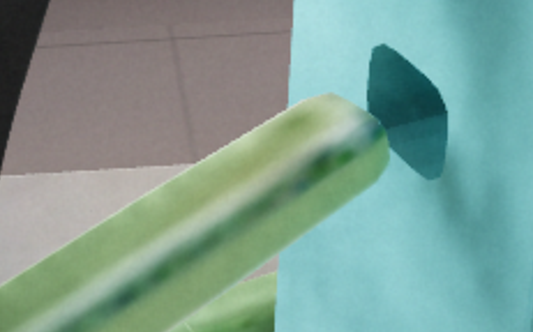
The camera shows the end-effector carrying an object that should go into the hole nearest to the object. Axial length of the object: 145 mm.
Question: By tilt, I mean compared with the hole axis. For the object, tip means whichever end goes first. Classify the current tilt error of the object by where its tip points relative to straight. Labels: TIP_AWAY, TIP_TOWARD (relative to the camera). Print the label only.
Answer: TIP_AWAY
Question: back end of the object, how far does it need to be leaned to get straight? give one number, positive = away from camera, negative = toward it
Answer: +2°
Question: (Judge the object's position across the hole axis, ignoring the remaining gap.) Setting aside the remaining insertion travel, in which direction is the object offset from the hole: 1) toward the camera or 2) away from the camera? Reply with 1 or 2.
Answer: 1
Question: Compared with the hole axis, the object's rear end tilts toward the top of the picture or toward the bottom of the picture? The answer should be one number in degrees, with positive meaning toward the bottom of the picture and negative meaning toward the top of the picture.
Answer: 16
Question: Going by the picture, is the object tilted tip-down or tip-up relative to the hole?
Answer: tip-up
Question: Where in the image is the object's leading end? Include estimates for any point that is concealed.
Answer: (362, 125)
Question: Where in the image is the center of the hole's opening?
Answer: (405, 111)
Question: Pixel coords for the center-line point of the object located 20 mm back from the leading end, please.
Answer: (242, 204)
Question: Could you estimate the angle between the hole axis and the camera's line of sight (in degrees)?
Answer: 60 degrees
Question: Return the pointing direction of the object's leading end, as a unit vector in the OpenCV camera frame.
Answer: [0.73, -0.45, 0.52]
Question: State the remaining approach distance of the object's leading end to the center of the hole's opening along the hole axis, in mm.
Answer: 7.7 mm
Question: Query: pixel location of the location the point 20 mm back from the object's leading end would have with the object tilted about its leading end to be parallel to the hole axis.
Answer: (222, 162)
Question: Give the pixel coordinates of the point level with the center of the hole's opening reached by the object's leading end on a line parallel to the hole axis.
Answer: (412, 112)
